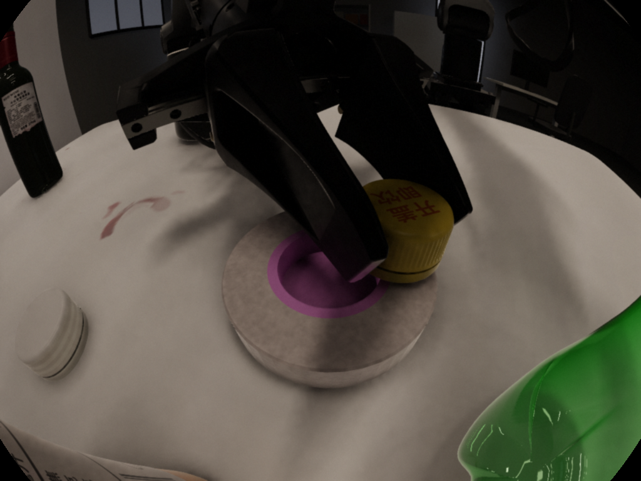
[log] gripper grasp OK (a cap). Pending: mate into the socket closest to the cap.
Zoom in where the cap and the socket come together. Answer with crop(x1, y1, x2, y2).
crop(250, 110, 580, 440)
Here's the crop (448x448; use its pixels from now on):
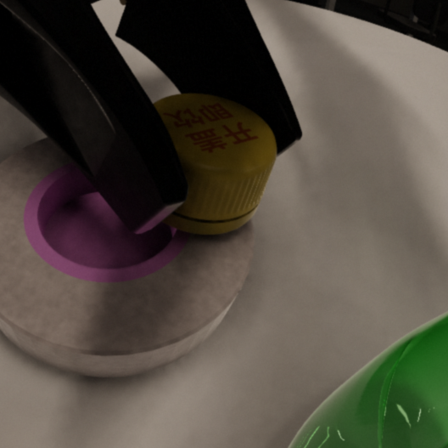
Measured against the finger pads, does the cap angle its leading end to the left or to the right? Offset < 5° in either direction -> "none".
none
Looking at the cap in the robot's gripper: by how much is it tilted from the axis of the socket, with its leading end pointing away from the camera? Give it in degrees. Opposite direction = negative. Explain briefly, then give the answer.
If it were straight, the cap would be seen about 49° from end-on
It's seen about 49° from end-on
Its rear end leans 49 - 49 = 0°
So: 0
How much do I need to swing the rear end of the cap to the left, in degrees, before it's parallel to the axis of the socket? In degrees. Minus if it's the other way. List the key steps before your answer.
Leading end at [197, 184]
10 mm back along its center line: [205, 151]
If it were straight, that would be at [204, 150]
The difference has a component of 0.8 px to the right
At about 4.47 px/mm, that's 0.8 / 4.47 = 0.2 mm
Its rear end leans asin(0.2 / 10) = 1° that way, so its leading end points to the left
So: 1
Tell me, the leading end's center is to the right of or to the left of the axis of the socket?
right
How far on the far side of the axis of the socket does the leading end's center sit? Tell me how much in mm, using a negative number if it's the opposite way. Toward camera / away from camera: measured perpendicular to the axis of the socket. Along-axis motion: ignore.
8.3
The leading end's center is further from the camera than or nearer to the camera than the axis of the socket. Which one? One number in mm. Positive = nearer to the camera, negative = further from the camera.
-8.3
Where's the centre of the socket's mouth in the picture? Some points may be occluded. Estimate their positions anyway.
[108, 209]
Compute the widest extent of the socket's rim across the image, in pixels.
141
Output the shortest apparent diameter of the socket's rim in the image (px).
104
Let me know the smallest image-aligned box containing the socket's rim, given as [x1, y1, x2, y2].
[37, 163, 178, 268]
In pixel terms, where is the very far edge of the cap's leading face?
[196, 145]
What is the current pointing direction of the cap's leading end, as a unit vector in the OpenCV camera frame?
[0.00, 0.74, 0.67]
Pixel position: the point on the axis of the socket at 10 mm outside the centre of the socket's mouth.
[108, 176]
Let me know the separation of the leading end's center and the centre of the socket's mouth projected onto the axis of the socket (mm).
3.7
